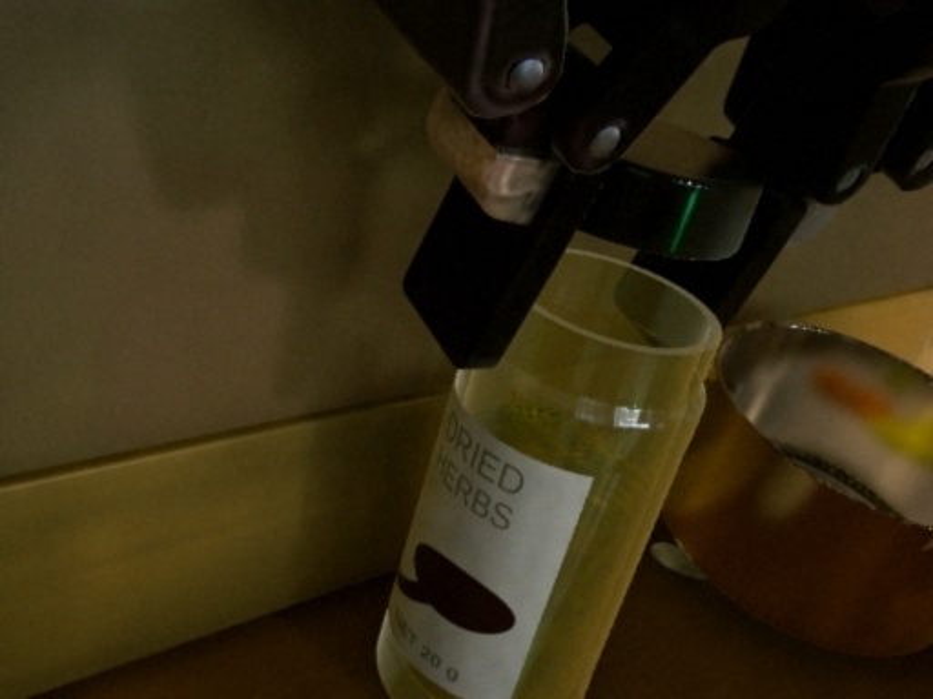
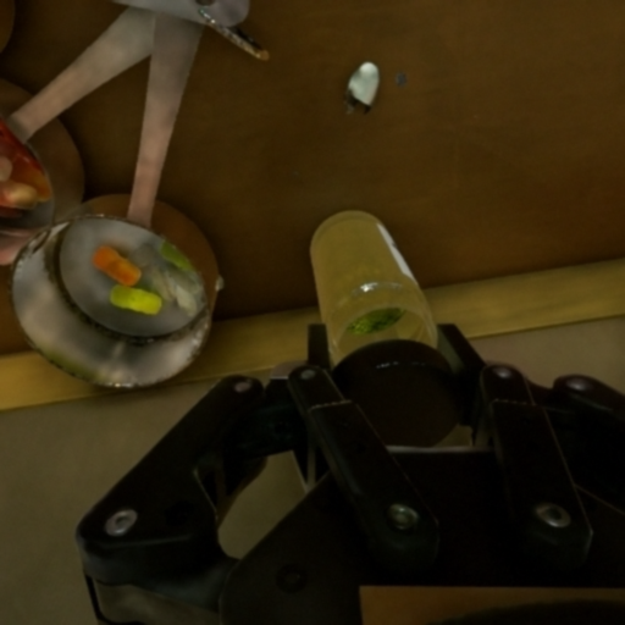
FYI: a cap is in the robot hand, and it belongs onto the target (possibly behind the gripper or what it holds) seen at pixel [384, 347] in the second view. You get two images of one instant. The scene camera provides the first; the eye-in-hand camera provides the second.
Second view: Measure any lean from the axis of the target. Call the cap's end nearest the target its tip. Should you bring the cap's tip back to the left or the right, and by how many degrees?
The left, 2°
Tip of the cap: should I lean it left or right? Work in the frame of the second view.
Left.
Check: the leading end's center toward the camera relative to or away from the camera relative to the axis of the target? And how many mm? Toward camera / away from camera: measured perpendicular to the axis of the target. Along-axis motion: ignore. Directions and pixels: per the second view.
Away, 7 mm
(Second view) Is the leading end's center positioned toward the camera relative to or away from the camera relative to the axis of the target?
Away
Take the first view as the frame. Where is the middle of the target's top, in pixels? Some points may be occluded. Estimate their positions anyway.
(610, 296)
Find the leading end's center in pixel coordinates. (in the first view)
(610, 203)
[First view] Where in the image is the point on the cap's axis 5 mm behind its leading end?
(620, 174)
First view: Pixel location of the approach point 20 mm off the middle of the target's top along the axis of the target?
(650, 184)
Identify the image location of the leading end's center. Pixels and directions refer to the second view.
(388, 389)
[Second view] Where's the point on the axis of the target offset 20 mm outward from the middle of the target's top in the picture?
(398, 386)
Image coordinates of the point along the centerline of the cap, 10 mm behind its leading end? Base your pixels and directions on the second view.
(394, 411)
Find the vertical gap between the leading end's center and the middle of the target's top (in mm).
13 mm
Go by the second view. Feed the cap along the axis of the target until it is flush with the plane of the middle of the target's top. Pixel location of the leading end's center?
(380, 364)
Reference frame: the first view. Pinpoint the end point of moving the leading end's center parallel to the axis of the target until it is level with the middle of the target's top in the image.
(586, 275)
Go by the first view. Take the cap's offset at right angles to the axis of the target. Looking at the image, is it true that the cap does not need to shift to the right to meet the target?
No
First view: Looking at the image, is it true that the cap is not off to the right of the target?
Yes
